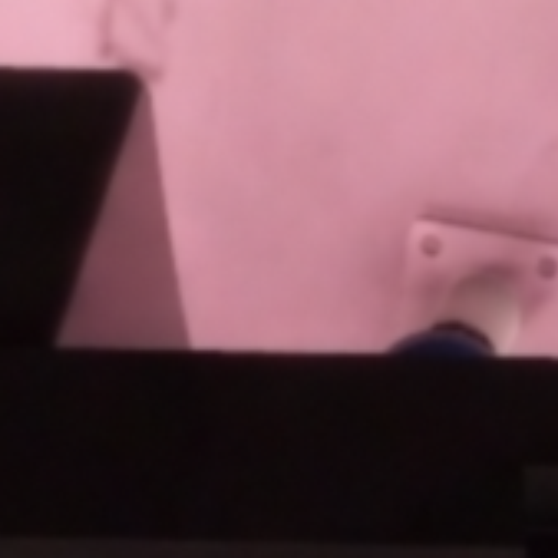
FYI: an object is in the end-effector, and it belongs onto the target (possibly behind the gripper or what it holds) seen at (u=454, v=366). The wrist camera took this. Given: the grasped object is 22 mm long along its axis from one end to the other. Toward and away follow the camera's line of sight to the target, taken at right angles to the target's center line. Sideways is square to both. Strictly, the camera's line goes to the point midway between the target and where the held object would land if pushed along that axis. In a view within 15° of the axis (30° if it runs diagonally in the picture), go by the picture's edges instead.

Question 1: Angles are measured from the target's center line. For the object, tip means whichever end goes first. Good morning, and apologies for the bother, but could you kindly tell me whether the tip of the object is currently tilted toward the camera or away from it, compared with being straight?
Away
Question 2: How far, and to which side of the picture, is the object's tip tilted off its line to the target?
8° to the left
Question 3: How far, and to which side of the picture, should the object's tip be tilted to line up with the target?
8° to the right
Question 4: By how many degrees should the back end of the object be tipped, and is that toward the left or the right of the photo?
8°, toward the left.
